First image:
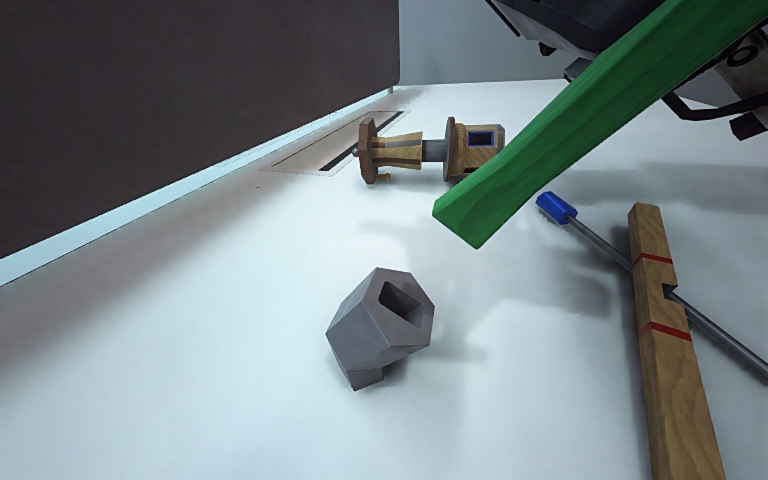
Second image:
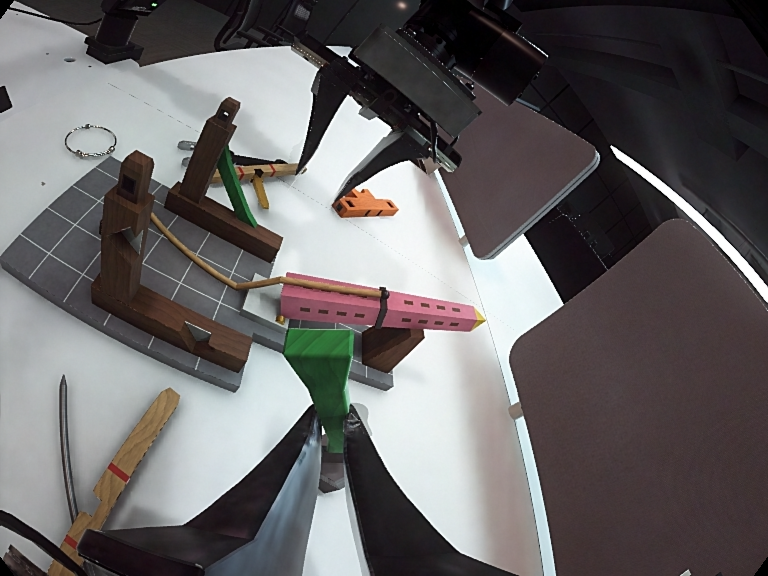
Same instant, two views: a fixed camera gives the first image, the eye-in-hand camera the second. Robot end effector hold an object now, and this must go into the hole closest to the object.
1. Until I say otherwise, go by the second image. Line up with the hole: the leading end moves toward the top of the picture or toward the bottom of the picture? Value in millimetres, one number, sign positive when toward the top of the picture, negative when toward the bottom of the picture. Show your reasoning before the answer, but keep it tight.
Leading end at (344, 445), hole at (335, 454)
Gap along the axis ≈ 33.0 mm
Pushed straight in, it lands at (348, 461)
Its miss has a component of 6.1 px toward the bottom of the picture
Scale that way ≈ 1.72 px/mm
Offset = 6.1 / 1.72 = 3.5 mm
So: 3.5
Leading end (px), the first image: (454, 226)
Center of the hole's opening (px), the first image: (402, 303)
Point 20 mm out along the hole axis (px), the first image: (441, 276)
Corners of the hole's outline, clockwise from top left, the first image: (385, 279), (424, 305), (420, 329), (377, 301)
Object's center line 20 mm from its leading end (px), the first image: (521, 167)
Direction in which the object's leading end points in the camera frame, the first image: [-0.53, 0.58, 0.62]
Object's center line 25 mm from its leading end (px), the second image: (339, 428)
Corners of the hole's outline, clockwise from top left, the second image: (319, 445), (351, 446), (351, 463), (318, 462)
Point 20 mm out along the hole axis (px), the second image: (331, 444)
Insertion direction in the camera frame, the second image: [-0.04, 0.69, 0.72]
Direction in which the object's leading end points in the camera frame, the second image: [-0.03, 0.68, 0.73]
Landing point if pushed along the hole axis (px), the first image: (387, 284)
